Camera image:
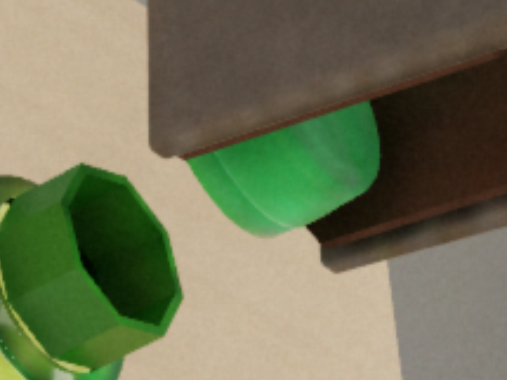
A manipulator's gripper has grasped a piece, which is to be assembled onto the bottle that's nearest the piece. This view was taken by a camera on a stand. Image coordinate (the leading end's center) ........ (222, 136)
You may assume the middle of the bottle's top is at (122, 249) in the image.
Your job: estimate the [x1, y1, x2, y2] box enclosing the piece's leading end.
[156, 34, 287, 239]

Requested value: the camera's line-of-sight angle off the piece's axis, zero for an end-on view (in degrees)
68°

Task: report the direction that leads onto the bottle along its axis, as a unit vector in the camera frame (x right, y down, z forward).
[-0.75, 0.39, 0.53]

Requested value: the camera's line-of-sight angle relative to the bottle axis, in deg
59°

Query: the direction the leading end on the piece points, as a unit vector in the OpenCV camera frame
[-0.80, 0.43, 0.42]

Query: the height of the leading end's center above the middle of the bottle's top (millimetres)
18.0 mm

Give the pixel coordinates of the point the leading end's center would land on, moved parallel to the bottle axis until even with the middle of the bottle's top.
(115, 191)

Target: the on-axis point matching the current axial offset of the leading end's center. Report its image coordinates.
(231, 194)

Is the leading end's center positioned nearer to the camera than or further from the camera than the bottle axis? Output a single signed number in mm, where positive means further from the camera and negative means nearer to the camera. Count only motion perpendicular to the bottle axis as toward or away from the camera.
4.9

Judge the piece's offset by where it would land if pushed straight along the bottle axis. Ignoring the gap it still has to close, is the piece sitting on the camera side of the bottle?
No

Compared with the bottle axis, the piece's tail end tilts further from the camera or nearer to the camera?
further

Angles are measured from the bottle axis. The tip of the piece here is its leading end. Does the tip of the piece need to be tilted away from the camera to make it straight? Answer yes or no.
yes

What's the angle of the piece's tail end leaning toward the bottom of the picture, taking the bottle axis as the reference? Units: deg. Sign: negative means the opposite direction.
-1

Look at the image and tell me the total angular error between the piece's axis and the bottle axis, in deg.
7°
